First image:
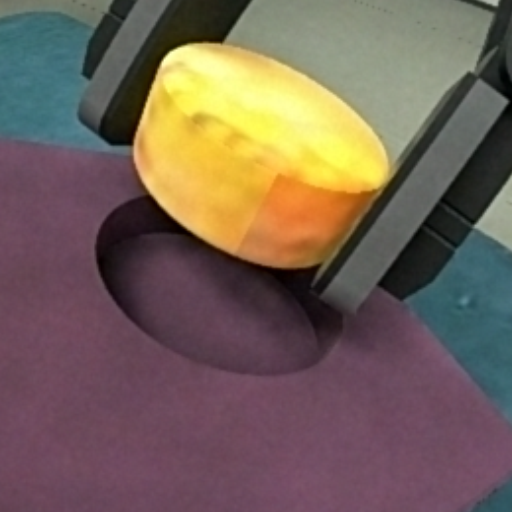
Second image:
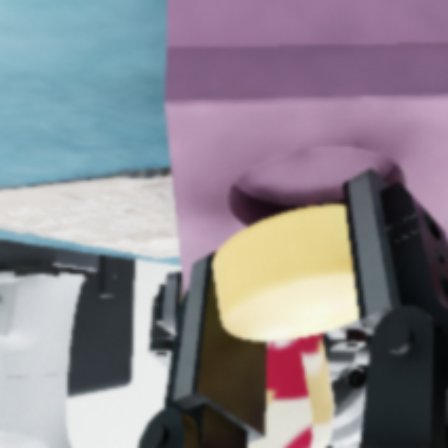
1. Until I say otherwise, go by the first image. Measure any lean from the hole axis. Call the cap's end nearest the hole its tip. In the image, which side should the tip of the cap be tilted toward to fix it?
Right

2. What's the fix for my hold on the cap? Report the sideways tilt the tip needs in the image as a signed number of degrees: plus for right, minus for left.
3°

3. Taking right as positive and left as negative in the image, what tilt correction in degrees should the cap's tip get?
3°

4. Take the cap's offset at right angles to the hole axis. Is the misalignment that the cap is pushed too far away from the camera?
Yes

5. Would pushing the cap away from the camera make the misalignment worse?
Yes

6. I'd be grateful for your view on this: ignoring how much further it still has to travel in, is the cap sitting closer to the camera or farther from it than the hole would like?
farther

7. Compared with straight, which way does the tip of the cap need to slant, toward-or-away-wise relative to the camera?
Toward the camera

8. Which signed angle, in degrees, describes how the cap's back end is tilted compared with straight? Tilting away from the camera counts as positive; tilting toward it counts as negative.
-8°

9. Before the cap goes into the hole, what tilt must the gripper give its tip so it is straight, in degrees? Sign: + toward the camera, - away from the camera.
+8°

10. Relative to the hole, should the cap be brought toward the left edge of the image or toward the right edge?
It should be brought toward the right edge.

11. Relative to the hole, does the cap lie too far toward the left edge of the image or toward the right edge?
It lies too far toward the left edge.

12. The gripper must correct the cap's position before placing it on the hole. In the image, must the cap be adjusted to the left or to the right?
To the right
